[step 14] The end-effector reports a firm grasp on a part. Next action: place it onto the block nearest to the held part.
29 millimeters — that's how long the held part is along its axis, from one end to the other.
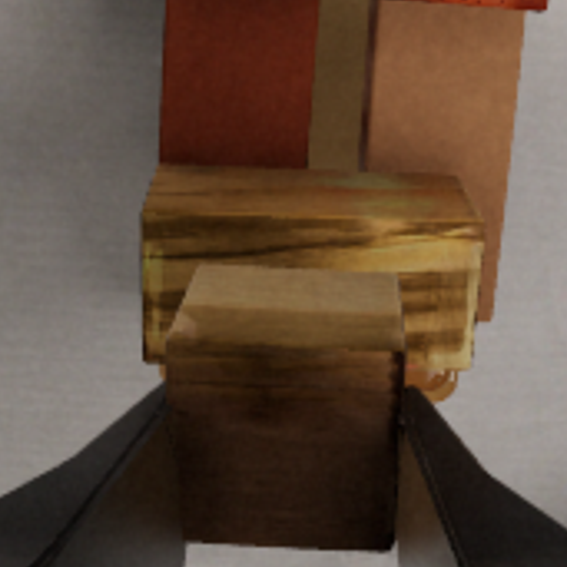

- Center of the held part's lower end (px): (295,359)
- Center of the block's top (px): (311,295)
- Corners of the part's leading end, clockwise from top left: (197,261), (399,271), (388,451), (198,441)
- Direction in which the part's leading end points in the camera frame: [-0.05, -0.26, 0.96]
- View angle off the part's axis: 23.7°
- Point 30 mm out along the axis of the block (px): (320,374)
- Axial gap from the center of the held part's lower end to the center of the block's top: 29.4 mm
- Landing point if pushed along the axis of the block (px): (289,284)

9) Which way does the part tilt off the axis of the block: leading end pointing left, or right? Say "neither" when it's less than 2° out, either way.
Right

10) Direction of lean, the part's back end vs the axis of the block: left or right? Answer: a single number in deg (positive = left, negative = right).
4.6

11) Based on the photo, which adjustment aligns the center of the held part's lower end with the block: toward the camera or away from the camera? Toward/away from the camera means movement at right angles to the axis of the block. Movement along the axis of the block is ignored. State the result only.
Away

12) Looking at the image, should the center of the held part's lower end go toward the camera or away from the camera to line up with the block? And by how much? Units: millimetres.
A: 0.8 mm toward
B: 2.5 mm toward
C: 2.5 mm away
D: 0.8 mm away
C

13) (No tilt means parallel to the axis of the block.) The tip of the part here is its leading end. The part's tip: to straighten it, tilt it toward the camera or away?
Toward, by 3.0°.

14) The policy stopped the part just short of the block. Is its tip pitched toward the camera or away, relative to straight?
Its tip is pitched away from the camera.
